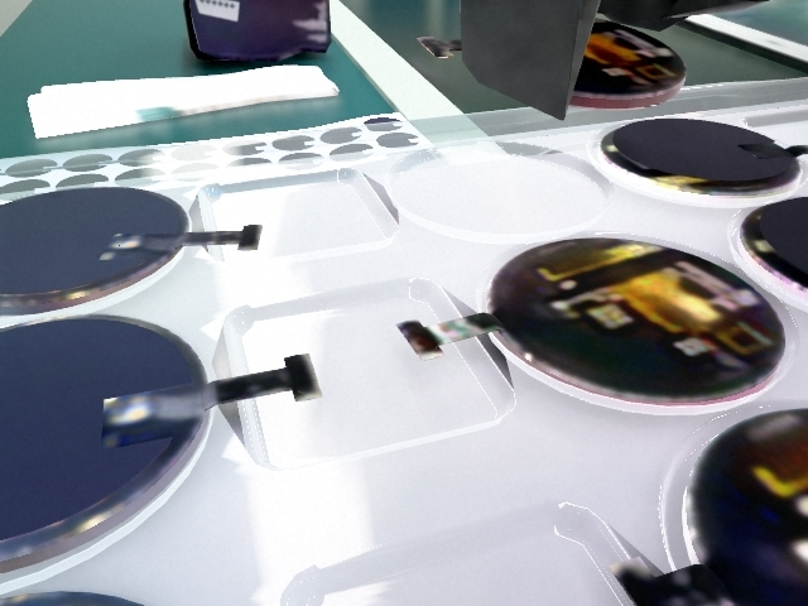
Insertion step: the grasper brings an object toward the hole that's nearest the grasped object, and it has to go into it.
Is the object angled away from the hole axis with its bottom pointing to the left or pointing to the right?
left
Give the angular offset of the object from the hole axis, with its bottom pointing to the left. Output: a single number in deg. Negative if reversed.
6
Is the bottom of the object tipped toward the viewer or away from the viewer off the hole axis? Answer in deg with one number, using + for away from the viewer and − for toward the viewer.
6
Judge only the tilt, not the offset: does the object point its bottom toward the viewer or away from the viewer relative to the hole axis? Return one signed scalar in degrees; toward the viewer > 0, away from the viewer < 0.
-6
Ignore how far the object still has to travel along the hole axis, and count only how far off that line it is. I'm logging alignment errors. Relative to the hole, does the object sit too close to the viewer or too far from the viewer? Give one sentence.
It sits too far from the viewer.
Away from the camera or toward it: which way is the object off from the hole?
away
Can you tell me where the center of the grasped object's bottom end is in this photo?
(570, 62)
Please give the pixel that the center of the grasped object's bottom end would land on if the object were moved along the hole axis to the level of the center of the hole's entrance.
(556, 170)
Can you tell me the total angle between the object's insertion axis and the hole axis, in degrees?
9 degrees
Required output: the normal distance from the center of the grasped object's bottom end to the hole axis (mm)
15.1 mm
